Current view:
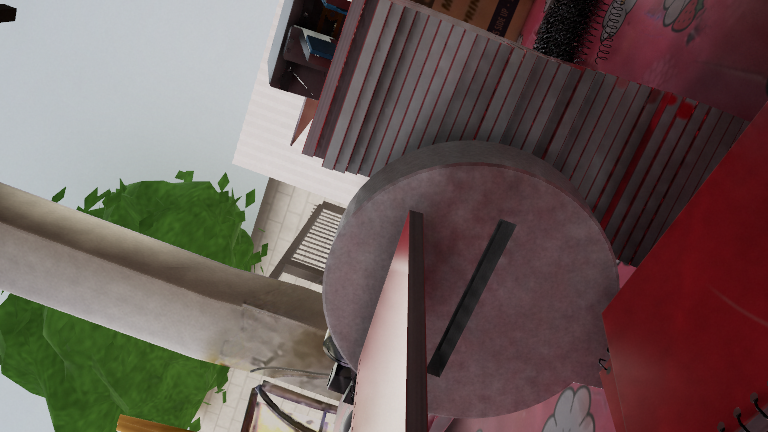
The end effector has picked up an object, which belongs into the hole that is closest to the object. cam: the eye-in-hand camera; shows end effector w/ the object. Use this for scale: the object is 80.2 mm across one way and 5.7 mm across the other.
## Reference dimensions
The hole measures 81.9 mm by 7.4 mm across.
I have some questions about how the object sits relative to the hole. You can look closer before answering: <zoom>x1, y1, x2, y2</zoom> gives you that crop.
<zoom>230, 40, 620, 430</zoom>
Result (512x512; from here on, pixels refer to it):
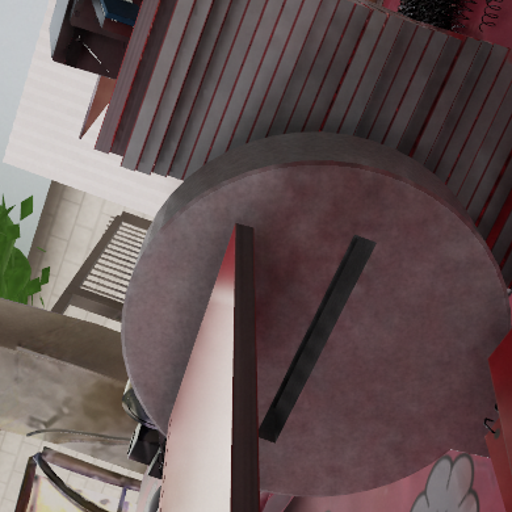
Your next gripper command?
Swing the object's back end 6.2° nearer to the camera, pivoting on its leading end. Twist it 4.6° clockwise, as seen from its back end. Shift the object 33 mm to the right and 8 mm further from the camera. Then push it straight in.
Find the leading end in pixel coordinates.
[208, 331]
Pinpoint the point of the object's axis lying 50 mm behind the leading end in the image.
[201, 443]
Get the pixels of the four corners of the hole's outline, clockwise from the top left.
[354, 234], [376, 242], [275, 443], [255, 436]
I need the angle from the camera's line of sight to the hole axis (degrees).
31.2°
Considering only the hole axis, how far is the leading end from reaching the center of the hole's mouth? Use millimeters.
6 mm
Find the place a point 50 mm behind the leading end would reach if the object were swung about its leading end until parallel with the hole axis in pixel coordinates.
[196, 427]
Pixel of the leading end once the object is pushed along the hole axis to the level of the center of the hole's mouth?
[209, 321]
